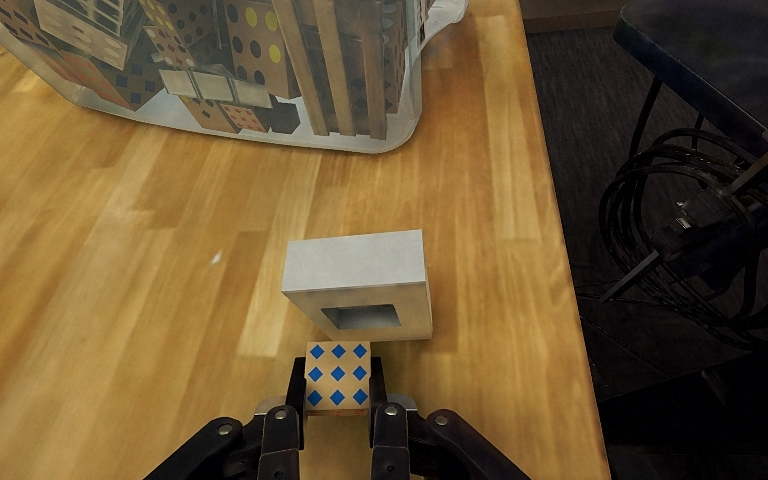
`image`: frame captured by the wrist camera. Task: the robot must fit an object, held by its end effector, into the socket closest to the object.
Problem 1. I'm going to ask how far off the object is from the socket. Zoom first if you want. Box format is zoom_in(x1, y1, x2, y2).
zoom_in(250, 290, 440, 480)
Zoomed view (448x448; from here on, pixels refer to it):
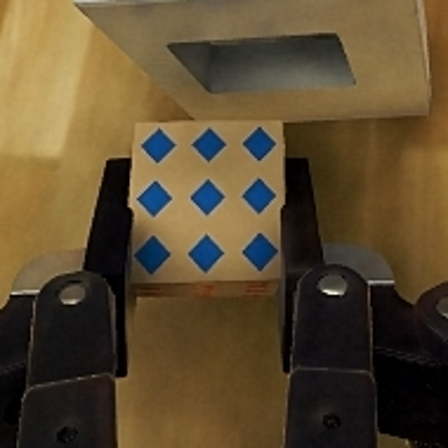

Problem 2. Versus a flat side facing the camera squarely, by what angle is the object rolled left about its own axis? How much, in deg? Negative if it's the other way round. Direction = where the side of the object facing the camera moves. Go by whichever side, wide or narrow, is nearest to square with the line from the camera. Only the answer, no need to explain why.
1

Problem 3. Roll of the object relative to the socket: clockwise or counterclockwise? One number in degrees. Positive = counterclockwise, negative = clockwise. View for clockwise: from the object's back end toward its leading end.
-14

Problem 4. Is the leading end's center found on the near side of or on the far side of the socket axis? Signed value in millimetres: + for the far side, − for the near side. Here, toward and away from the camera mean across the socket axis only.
16.2

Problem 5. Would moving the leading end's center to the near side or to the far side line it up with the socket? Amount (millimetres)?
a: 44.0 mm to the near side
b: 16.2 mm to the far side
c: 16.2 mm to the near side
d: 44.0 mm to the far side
c

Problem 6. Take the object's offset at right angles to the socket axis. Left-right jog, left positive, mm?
-11.2 mm

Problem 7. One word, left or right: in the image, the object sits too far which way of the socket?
left

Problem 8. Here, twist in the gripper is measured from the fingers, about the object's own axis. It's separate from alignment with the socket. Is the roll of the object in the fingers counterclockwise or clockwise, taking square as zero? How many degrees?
0°
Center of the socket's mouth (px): (267, 66)
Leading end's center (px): (211, 134)
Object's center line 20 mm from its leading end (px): (206, 234)
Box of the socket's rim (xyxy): [163, 32, 357, 94]
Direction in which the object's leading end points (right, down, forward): [-0.01, -0.86, 0.50]
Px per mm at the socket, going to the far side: 1.6
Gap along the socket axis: 10.2 mm
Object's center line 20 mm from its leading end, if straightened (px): (206, 233)
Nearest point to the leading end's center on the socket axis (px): (266, 115)
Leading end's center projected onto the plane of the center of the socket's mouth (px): (214, 88)
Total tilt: 0°
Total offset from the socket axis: 19.7 mm
